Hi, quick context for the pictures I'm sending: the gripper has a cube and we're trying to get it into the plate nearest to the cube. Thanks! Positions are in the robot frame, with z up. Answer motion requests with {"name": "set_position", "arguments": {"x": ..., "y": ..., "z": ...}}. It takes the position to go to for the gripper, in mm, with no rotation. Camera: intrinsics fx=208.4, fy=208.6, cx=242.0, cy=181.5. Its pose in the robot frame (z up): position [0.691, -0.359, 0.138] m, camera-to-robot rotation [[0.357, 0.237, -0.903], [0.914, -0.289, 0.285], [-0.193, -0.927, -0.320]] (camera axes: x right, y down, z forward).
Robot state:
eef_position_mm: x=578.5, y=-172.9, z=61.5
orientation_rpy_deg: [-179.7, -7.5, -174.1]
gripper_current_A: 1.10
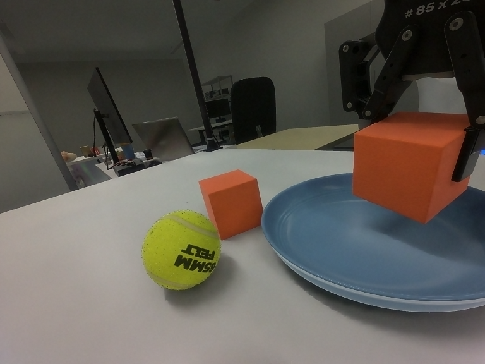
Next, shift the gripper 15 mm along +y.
{"name": "set_position", "arguments": {"x": 578.5, "y": -157.9, "z": 61.5}}
